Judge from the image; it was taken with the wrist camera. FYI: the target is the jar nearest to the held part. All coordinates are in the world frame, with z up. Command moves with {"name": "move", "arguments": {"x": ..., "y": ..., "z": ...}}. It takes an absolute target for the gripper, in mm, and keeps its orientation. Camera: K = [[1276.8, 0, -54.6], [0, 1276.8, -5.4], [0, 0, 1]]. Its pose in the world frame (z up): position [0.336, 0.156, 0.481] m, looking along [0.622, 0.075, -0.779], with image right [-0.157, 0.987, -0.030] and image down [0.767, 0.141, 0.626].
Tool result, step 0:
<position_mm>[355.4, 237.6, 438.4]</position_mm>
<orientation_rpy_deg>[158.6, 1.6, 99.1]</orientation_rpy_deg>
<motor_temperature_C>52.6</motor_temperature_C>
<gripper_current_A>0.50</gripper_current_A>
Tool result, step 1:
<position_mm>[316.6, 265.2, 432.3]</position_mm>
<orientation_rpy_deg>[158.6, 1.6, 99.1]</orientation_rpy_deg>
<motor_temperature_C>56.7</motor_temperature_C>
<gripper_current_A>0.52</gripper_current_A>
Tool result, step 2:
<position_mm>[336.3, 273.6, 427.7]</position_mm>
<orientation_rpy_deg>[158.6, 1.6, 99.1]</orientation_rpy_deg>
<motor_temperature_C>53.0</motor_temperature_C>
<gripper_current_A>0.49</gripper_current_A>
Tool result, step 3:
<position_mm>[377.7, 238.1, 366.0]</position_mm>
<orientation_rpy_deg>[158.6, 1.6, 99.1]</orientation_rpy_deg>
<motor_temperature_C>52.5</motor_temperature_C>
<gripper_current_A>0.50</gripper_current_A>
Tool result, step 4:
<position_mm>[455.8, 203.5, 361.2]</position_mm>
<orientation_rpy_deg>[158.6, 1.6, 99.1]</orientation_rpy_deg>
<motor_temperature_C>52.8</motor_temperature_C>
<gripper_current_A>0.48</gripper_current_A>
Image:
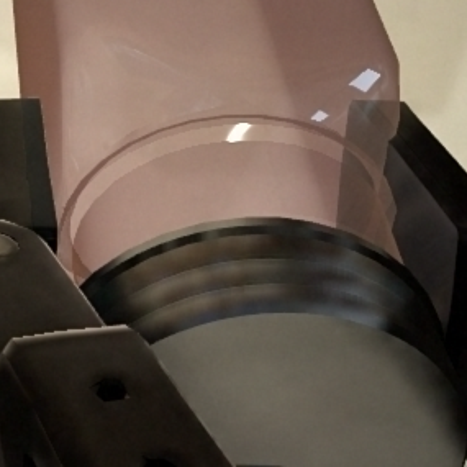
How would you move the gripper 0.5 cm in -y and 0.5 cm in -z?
{"name": "move", "arguments": {"x": 455.8, "y": 198.5, "z": 356.2}}
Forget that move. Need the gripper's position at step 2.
[336.3, 273.6, 427.7]
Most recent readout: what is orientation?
[158.6, 1.6, 99.1]
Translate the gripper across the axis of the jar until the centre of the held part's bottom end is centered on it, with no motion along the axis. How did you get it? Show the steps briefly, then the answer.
Now at [455.8, 203.5, 361.2]
Move by [-1.1, 1.5, 0.0]
x: 455.8 - 1.1 = 454.7
y: 203.5 + 1.5 = 205.0
z: 361.2 + 0.0 = 361.2
So: {"name": "move", "arguments": {"x": 454.7, "y": 205.0, "z": 361.2}}
